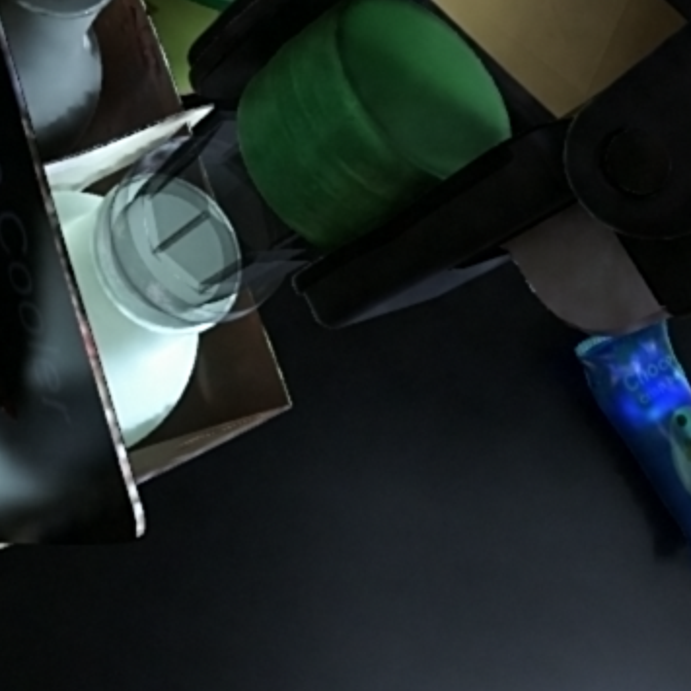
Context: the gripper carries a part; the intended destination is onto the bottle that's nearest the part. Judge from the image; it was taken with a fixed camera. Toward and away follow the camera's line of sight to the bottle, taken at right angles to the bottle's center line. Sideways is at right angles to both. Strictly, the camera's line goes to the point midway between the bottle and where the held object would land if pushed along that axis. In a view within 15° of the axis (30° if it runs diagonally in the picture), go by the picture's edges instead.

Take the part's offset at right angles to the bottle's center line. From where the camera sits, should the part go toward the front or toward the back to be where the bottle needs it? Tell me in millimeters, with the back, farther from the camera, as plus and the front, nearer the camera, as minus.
-4 mm

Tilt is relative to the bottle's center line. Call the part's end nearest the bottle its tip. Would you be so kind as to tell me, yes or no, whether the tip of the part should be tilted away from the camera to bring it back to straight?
Yes

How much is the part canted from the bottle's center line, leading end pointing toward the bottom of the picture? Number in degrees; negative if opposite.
3

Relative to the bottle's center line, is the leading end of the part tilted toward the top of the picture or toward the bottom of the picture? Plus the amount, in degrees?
down, 3 degrees

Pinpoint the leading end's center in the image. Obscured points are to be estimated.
(321, 161)

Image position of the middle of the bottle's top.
(264, 183)

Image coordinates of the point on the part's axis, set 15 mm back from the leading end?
(409, 93)

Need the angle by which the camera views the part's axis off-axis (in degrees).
51 degrees

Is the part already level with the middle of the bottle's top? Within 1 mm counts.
no

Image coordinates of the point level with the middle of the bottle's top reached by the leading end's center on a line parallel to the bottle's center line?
(292, 181)

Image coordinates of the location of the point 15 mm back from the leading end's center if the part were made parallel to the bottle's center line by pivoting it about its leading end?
(402, 106)

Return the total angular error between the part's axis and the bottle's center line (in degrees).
9 degrees
